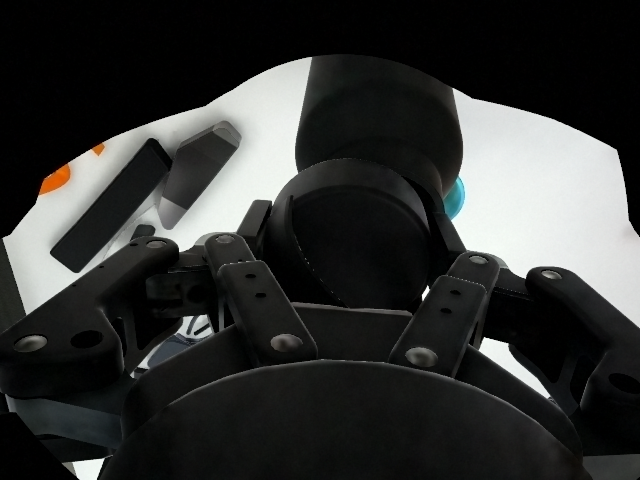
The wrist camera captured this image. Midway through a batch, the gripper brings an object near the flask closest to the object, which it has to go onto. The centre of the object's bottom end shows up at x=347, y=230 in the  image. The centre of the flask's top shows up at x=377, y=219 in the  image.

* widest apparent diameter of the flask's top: 134 px
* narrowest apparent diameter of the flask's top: 97 px
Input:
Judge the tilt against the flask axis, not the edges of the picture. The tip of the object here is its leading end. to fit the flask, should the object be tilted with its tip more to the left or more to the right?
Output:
right
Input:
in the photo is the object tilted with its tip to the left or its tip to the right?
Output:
left
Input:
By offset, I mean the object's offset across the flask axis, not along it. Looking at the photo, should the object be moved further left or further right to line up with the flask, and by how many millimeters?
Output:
Further right, 11 mm
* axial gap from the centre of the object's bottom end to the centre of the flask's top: 8 mm
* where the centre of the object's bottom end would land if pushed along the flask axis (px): x=348, y=216
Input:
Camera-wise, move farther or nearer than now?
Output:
Farther
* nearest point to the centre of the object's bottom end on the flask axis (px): x=377, y=233
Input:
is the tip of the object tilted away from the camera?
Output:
yes
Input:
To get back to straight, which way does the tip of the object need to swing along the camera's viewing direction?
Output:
Toward the camera
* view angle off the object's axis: 31°
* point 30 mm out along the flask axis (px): x=376, y=277
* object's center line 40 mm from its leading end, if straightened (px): x=341, y=316
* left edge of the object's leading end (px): x=269, y=229
